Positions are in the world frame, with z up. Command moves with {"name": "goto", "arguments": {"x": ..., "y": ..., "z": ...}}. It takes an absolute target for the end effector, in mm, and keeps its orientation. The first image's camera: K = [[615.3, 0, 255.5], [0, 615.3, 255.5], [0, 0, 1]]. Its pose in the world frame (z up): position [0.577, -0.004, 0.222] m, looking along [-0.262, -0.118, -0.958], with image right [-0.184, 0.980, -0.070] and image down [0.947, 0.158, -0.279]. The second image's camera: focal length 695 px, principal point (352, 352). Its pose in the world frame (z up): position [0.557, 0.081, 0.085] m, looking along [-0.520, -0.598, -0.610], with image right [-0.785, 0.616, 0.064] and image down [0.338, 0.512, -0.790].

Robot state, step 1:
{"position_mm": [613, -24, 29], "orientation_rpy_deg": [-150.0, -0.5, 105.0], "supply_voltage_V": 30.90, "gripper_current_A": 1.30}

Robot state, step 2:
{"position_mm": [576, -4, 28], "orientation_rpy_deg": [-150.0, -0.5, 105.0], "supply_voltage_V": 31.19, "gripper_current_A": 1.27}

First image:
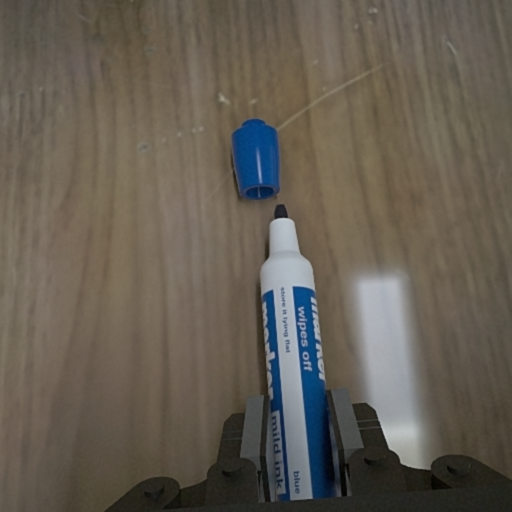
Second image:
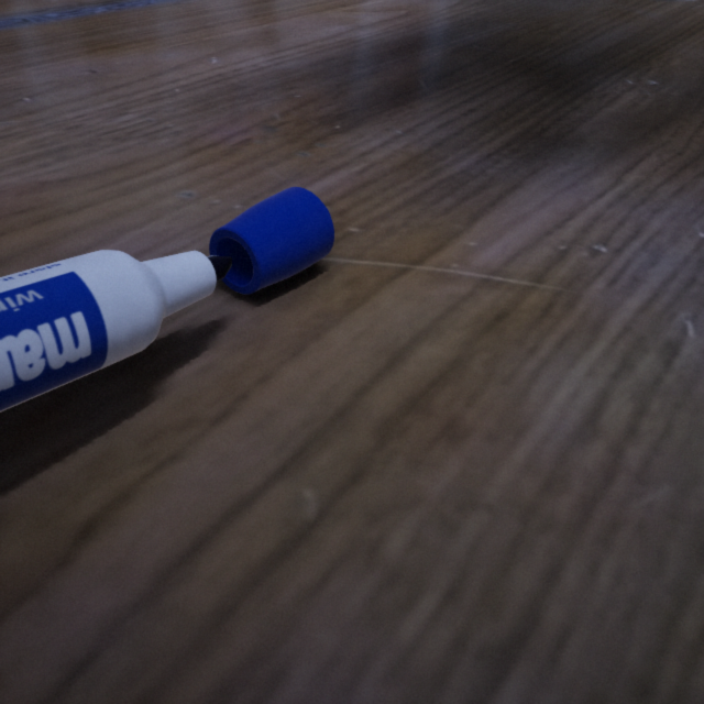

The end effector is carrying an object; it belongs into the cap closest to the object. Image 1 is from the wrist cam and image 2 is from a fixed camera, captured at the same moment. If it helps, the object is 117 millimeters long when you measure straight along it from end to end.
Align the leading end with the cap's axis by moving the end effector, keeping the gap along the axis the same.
{"name": "goto", "arguments": {"x": 578, "y": -10, "z": 23}}
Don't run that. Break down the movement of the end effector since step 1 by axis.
[-37, 20, -1]
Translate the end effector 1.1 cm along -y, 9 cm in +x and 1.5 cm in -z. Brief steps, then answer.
Now at [576, -4, 28]
Move by [90, -11, -15]
x: 576 + 90 = 666
y: -4 - 11 = -15
z: 28 - 15 = 13
So: {"name": "goto", "arguments": {"x": 666, "y": -15, "z": 13}}
